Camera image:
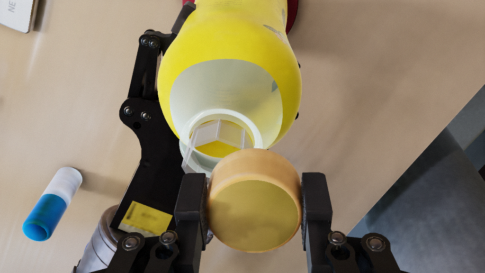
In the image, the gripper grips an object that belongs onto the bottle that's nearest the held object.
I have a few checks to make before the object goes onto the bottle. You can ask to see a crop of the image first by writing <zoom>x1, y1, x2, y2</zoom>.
<zoom>90, 33, 330, 273</zoom>
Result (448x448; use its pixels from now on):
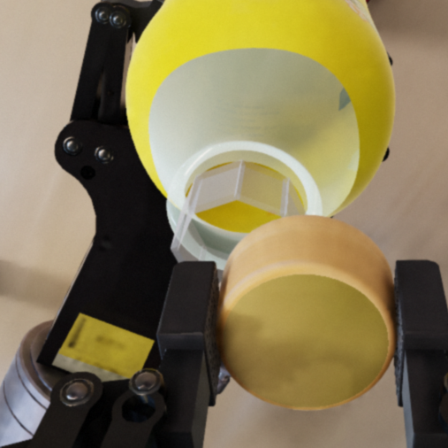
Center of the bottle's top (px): (238, 251)
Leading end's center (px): (307, 288)
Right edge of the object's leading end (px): (392, 296)
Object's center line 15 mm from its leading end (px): (305, 339)
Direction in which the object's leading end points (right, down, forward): [0.04, -0.46, 0.89]
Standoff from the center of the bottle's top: 8 mm
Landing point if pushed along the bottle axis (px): (308, 261)
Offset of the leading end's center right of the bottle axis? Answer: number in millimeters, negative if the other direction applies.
+13
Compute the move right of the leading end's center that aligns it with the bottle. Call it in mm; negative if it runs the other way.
-13
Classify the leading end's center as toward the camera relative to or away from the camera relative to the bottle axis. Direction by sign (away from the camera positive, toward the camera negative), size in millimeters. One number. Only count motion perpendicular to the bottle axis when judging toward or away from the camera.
+1
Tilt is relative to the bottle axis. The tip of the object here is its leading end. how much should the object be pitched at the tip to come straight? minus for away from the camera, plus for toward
+5°
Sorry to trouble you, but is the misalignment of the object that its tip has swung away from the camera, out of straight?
Yes
